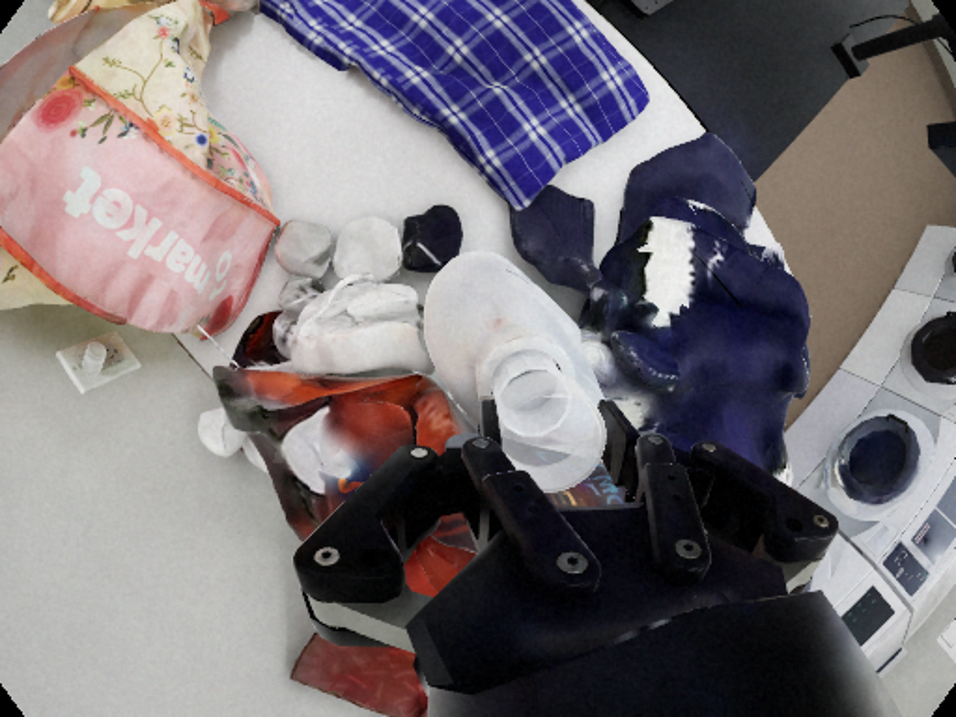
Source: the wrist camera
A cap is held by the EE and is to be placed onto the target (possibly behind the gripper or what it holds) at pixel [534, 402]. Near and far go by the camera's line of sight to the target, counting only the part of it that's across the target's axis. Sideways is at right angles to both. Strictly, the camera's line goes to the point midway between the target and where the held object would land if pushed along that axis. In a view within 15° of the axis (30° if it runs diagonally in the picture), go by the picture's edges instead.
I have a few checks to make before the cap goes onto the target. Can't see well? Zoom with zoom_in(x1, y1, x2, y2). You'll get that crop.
zoom_in(440, 300, 650, 510)
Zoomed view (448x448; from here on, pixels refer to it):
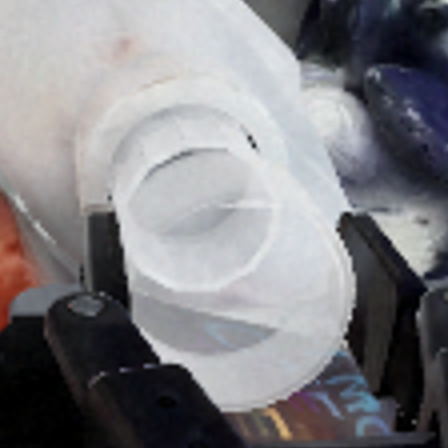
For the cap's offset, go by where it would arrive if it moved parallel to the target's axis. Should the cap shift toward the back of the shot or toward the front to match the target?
Toward the back
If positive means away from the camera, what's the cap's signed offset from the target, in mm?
-3.6 mm
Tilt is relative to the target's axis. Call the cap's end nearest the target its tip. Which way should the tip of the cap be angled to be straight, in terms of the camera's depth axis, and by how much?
Toward the camera, 4°
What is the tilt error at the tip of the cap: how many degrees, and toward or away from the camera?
4° away from the camera
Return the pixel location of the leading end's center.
(218, 259)
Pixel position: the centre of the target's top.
(201, 218)
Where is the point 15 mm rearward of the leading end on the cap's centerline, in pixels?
(231, 286)
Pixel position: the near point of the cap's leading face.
(177, 160)
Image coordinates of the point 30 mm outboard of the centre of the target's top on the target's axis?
(223, 272)
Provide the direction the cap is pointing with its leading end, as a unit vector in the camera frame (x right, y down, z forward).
[-0.01, -0.20, 0.98]
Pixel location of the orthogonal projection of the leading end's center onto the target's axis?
(223, 273)
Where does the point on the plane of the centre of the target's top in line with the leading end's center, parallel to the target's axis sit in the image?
(196, 205)
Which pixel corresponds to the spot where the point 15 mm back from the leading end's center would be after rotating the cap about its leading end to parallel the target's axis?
(231, 292)
